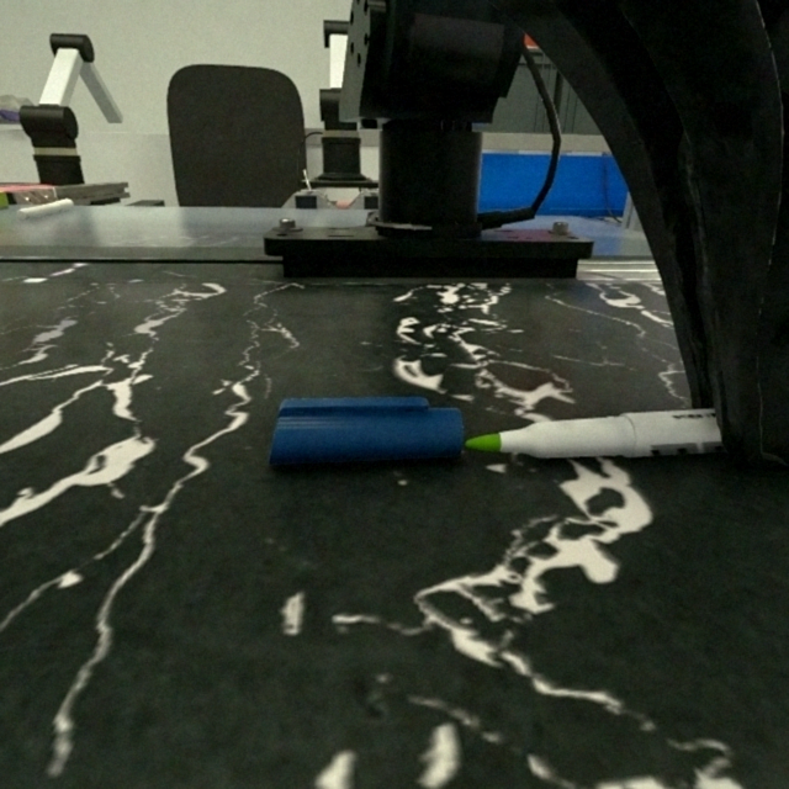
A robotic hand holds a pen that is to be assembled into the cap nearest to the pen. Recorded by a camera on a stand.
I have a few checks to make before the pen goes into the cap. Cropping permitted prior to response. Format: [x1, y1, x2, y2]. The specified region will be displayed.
[430, 340, 610, 520]
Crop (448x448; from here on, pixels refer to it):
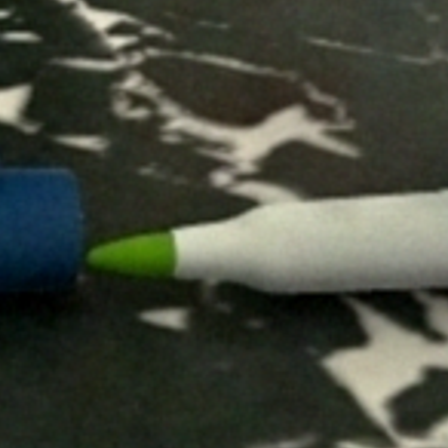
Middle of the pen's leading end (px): (87, 258)
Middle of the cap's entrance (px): (68, 228)
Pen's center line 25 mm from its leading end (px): (357, 243)
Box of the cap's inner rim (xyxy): [57, 176, 80, 280]
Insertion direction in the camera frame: [-0.99, 0.02, -0.10]
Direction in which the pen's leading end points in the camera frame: [-0.99, 0.05, -0.10]
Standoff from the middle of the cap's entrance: 1.3 mm
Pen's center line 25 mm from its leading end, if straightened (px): (357, 250)
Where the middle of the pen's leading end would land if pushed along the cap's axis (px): (73, 259)

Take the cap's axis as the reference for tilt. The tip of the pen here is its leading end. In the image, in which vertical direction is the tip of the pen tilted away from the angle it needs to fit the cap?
Down

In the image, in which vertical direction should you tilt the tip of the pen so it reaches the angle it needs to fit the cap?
Up

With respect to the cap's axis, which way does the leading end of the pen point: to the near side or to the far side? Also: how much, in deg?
0°

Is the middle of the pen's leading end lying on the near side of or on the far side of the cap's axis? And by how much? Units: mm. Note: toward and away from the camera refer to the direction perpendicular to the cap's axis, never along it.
Near side, 1.3 mm
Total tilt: 2°
